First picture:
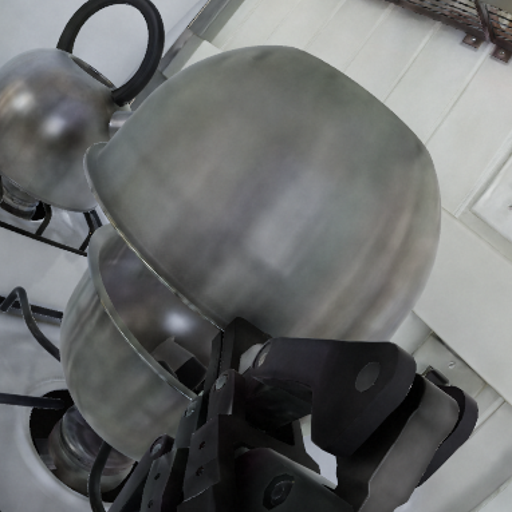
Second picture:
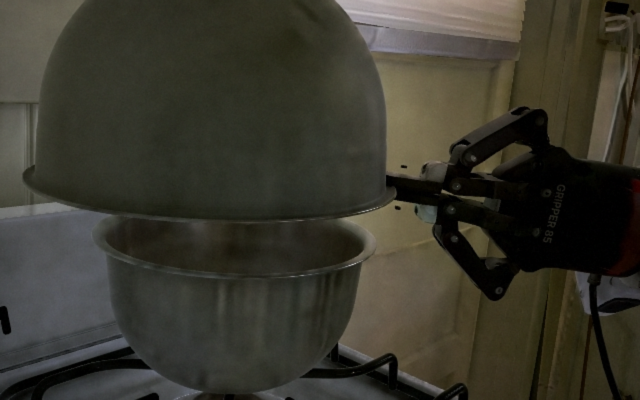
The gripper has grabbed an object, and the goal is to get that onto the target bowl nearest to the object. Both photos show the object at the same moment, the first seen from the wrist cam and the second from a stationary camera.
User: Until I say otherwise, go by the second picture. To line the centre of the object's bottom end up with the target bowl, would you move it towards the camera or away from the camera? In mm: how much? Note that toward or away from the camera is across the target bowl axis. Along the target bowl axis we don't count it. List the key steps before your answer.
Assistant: The second picture: lower end at (217, 178), target bowl at (238, 230)
The first picture: lower end at (237, 255), target bowl at (217, 318)
Let g be the gap along the axis, d the offset away from the second picture's camera, and s the offset to the right in the second picture
s ≈ -14.0 mm
In the second picture it looks 31.1 mm out along the axis: 0.97 g + 0.26 d = 31.1
In the first picture it looks -16.7 mm across the axis (right is positive): 0.96 d + 0.29 s = -16.7
Solving: g = 35.6 mm, d = -13.2 mm
Answer: Away, 13.2 mm
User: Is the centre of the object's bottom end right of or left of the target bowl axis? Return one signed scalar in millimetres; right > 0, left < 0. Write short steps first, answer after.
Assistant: Lower end at (217, 178), target bowl at (238, 230)
Gap along the axis ≈ 35.8 mm
Pushed straight on, it lands at (215, 235)
Its miss has a component of 22.5 px left
Scale that way ≈ 1.61 px/mm
Offset = 22.5 / 1.61 = 14.0 mm
Answer: -14.0
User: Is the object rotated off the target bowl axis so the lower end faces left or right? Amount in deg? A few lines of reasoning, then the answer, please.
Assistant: Lower end at (217, 178)
50 mm back along its center line: (221, 94)
If it were straight, that would be at (221, 94)
The difference has a component of 0.1 px left
At about 1.72 px/mm, that's 0.1 / 1.72 = 0.1 mm
Its upper end leans asin(0.1 / 50) = 0° that way
Answer: 0°
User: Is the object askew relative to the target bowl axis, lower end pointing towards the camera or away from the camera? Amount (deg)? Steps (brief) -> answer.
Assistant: If it were straight, the object would be seen about 79° from end-on
It's seen about 79° from end-on
Its upper end leans 79 - 79 = 0°
Answer: 0°
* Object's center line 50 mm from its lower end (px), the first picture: (290, 190)
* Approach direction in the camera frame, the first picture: [-0.62, 0.78, 0.08]
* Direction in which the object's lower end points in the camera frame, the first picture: [-0.61, 0.79, 0.08]
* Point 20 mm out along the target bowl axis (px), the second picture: (239, 199)
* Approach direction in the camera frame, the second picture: [-0.07, 0.98, 0.21]
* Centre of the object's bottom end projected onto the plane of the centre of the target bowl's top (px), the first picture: (201, 296)
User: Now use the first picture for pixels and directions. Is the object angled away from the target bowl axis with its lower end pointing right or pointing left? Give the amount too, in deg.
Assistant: 0°
